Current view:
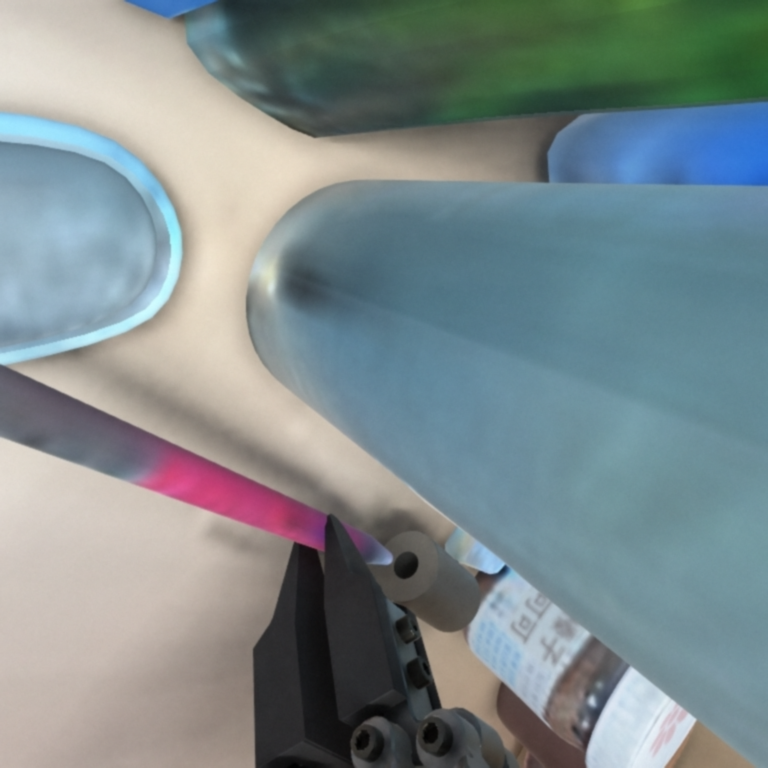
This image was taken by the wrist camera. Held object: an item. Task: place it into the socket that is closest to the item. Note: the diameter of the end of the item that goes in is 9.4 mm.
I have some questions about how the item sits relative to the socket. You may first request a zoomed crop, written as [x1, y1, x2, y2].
[330, 480, 440, 590]
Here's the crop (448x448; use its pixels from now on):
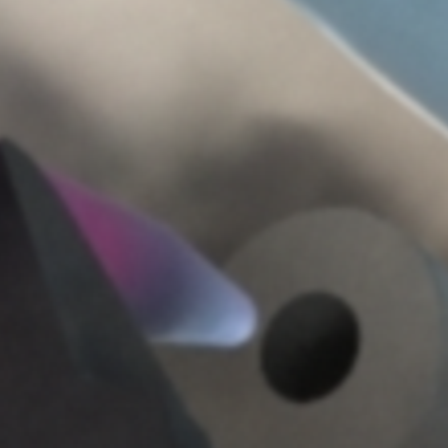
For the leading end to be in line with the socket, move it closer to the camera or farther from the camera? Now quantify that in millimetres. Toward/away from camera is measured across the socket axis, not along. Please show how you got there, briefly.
Leading end at (233, 318), socket at (309, 346)
Gap along the axis ≈ 11.7 mm
Pushed straight in, it lands at (296, 365)
Its miss has a component of 0.1 px farther from the camera
Scale that way ≈ 9.48 px/mm
Offset = 0.1 / 9.48 = 0.0 mm
Final answer: 0.0 mm
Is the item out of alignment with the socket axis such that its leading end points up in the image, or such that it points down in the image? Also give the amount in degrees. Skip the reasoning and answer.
6 deg up
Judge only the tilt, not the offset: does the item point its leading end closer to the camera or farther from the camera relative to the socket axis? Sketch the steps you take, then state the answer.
If it were straight, the item would be seen about 36° from end-on
It's seen about 27° from end-on
Its tail end leans 36 - 27 = 9° closer to the camera, so its leading end points farther from the camera
Final answer: farther
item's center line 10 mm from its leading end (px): (182, 297)
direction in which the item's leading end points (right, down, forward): [0.42, 0.42, 0.80]
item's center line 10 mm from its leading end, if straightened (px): (175, 275)
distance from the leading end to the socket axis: 2.0 mm
